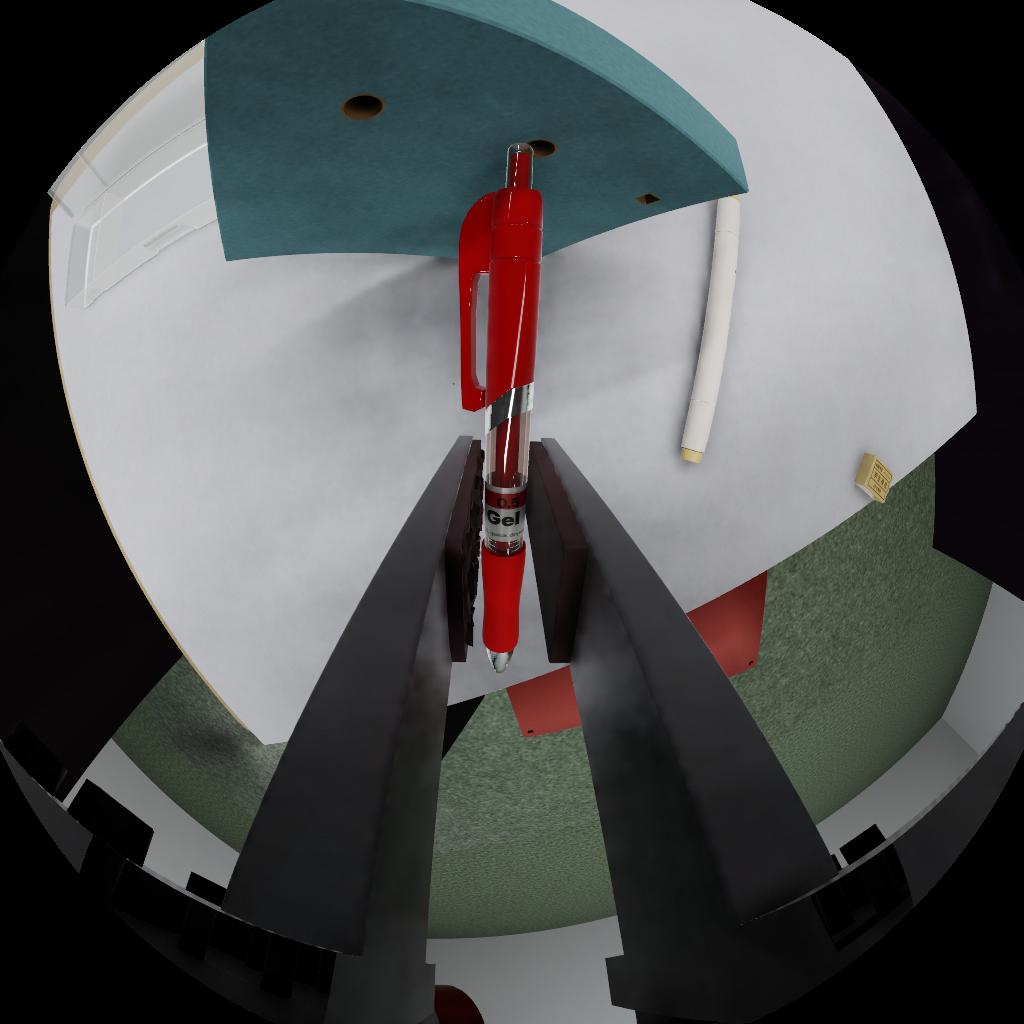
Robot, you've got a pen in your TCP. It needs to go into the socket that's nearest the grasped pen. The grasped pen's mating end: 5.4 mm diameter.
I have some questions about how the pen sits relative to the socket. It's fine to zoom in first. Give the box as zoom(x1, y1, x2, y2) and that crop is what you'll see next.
zoom(450, 40, 630, 220)
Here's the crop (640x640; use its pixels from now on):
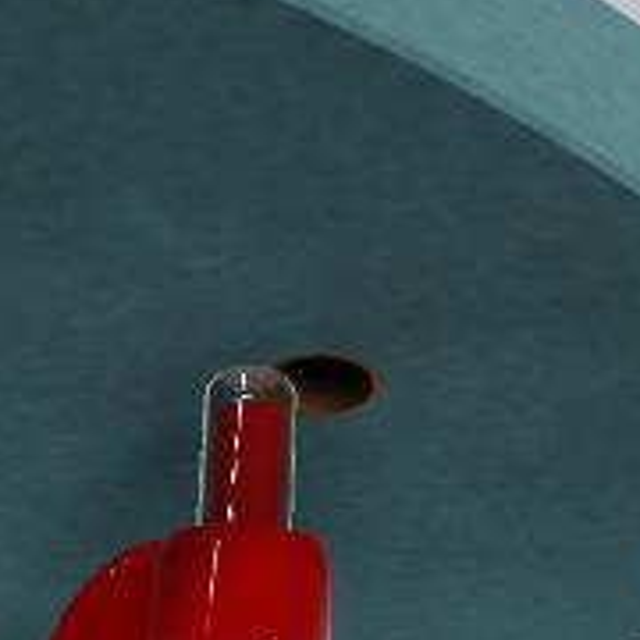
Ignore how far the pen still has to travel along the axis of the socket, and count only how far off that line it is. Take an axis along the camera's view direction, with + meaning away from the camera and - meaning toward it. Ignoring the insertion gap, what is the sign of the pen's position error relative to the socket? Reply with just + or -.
-
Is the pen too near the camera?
Yes
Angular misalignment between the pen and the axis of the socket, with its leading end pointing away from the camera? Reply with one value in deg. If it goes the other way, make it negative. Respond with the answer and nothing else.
-12
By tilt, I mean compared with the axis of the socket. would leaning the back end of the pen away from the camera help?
no
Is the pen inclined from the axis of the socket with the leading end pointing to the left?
no
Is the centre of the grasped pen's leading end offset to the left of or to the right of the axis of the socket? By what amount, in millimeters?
left, 3.7 mm
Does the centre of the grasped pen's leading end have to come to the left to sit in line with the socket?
no
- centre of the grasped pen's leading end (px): (251, 374)
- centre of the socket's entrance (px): (316, 386)
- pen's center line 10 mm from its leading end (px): (245, 515)
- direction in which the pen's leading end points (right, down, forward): [0.04, -0.87, -0.50]
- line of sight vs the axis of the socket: 54 deg
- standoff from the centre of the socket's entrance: 1.6 mm
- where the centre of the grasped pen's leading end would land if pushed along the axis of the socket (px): (250, 356)
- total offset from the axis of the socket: 5.5 mm
